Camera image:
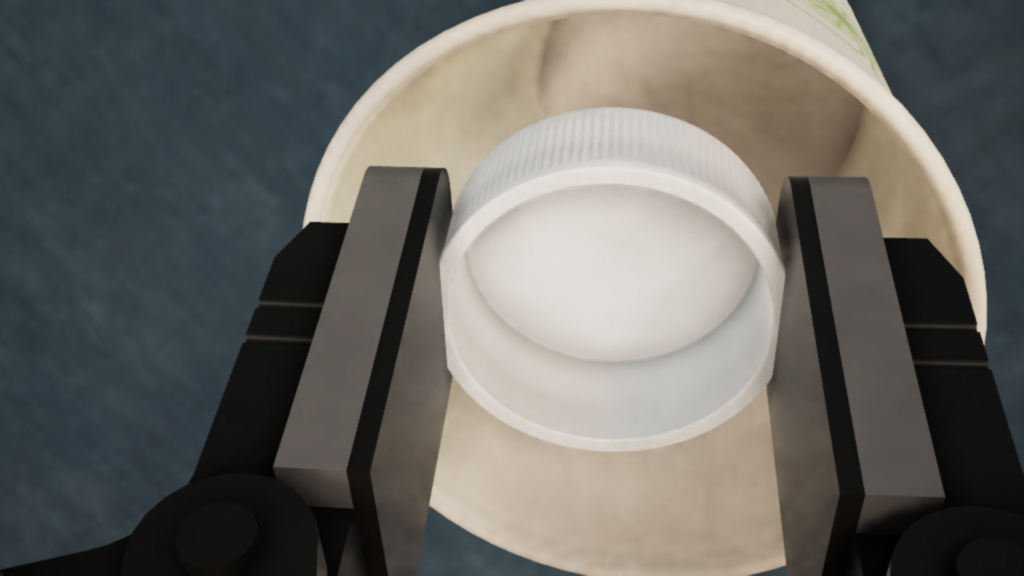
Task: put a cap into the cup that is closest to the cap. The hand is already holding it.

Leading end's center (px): x=611, y=239
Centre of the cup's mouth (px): x=620, y=325
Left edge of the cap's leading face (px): x=459, y=202
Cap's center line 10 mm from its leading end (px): x=609, y=301
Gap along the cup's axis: 8.2 mm
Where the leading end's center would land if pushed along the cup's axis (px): x=625, y=205
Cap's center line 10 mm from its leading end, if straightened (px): x=593, y=286
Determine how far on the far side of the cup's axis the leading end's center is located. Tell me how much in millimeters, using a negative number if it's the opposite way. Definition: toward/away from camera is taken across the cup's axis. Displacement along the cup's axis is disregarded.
-13.9
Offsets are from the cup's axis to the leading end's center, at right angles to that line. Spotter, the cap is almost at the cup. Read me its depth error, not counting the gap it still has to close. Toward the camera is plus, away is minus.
+13.9 mm
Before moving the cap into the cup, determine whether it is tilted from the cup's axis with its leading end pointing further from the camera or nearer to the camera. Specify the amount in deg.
Nearer, 6 deg
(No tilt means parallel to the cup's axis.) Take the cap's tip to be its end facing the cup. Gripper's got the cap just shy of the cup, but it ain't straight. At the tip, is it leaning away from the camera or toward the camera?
Toward
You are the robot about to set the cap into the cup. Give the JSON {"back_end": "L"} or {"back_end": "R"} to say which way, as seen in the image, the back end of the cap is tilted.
{"back_end": "R"}
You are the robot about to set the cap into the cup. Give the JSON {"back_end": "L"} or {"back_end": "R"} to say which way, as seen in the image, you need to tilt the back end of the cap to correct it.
{"back_end": "L"}
